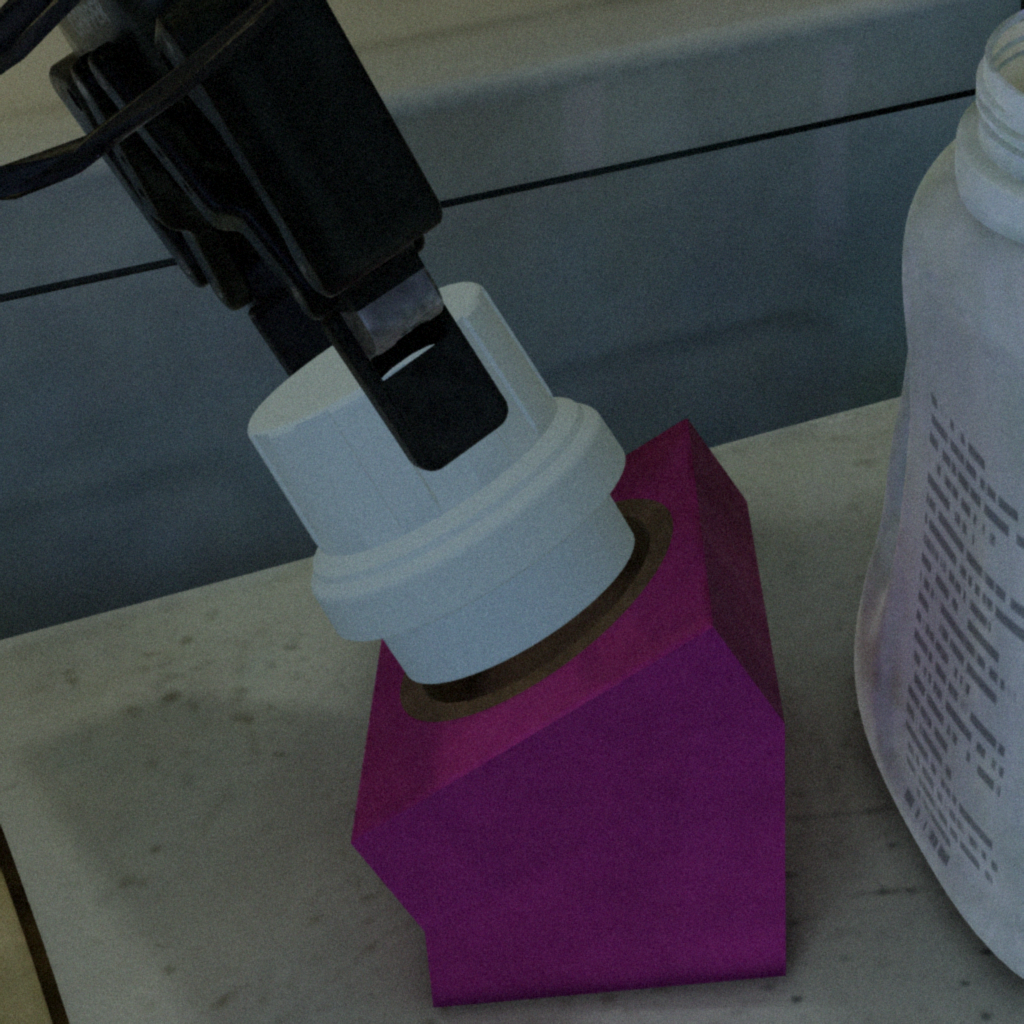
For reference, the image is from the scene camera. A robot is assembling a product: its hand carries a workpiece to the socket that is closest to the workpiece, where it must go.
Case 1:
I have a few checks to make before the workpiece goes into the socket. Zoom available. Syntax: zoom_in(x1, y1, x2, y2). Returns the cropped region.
zoom_in(280, 360, 750, 830)
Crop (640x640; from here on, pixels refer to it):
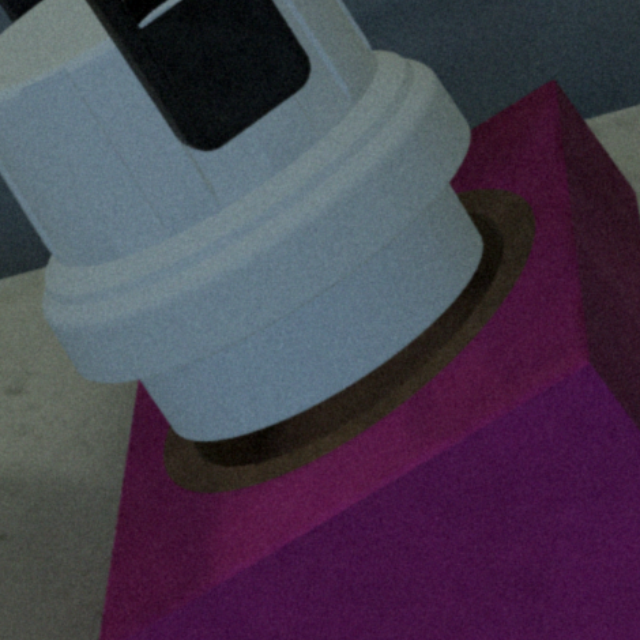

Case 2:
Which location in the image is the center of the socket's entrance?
(346, 336)

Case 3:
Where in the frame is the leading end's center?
(326, 331)

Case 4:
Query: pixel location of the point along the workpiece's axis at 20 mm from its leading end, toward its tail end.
(261, 229)

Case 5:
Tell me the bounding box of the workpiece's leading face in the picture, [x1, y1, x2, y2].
[171, 225, 483, 442]

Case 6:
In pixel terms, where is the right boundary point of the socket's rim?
(495, 221)

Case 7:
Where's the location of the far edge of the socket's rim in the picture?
(306, 285)

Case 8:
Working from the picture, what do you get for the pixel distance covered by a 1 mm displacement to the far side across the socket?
2.3

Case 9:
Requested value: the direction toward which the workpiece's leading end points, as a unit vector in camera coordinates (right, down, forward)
[0.51, 0.81, 0.28]

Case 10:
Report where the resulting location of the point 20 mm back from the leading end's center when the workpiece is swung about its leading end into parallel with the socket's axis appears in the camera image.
(254, 237)

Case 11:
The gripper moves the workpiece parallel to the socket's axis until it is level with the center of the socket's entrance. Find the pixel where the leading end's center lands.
(339, 348)

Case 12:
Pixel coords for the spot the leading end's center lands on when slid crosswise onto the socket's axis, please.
(333, 319)

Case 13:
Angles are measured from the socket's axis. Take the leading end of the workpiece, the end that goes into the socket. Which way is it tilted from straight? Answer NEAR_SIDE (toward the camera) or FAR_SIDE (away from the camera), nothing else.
NEAR_SIDE

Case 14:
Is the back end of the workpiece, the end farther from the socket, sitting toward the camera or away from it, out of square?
Away from it

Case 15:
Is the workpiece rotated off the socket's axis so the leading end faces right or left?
Left

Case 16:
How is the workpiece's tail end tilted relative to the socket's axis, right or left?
Right

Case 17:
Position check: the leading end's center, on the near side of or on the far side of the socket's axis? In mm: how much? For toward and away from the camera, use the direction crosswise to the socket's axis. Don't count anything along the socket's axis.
2.2 mm to the near side
